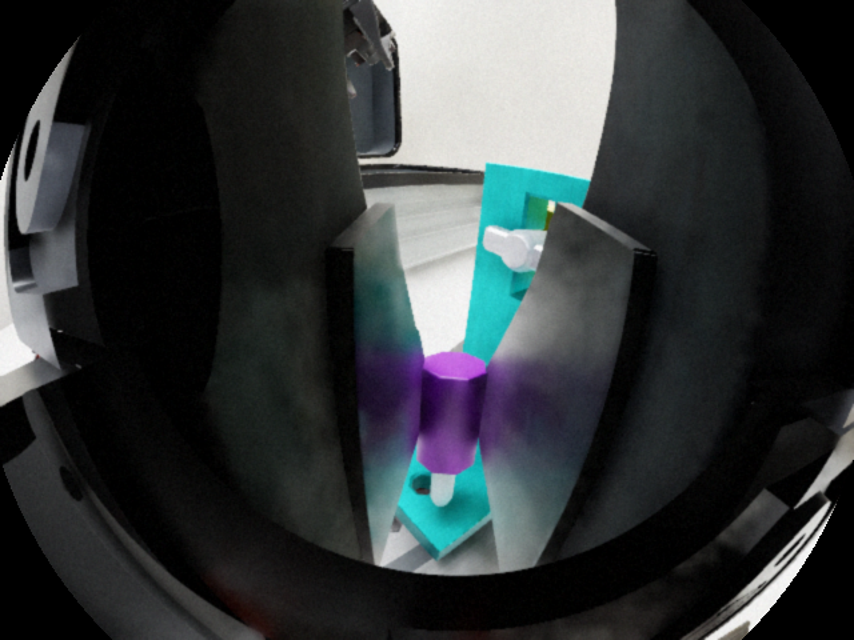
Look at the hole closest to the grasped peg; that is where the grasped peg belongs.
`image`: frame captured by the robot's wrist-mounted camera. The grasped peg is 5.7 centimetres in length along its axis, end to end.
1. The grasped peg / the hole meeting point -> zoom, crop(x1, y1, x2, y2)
crop(390, 450, 530, 590)
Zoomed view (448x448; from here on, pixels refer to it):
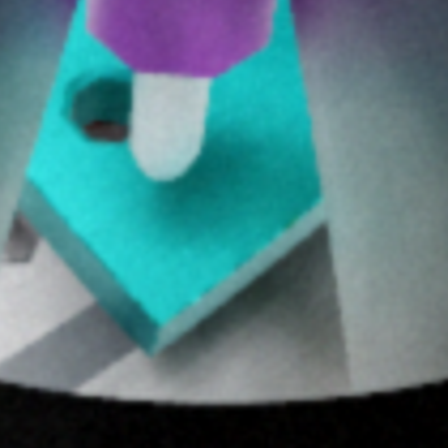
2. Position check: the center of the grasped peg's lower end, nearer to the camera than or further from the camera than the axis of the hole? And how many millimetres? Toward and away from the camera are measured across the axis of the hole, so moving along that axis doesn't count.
9 mm nearer
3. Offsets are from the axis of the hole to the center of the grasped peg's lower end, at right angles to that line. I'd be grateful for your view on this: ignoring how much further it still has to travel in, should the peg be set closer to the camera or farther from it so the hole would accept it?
farther
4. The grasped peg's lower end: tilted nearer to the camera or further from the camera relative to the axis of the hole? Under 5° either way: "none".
Nearer
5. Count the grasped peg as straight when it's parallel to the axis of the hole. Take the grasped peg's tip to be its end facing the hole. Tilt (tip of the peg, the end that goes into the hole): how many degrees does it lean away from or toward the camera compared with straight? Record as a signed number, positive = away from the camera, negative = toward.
-13°
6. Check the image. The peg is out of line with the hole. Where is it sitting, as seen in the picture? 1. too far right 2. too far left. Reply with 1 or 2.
1
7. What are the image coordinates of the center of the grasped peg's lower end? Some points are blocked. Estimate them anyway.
(162, 165)
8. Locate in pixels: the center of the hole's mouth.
(110, 104)
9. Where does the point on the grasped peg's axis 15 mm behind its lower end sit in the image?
(172, 76)
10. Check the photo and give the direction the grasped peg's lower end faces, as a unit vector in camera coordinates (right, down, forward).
[-0.04, 0.96, 0.28]
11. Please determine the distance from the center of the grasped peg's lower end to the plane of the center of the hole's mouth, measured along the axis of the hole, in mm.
3
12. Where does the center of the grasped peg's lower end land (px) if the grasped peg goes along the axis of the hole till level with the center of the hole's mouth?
(160, 174)
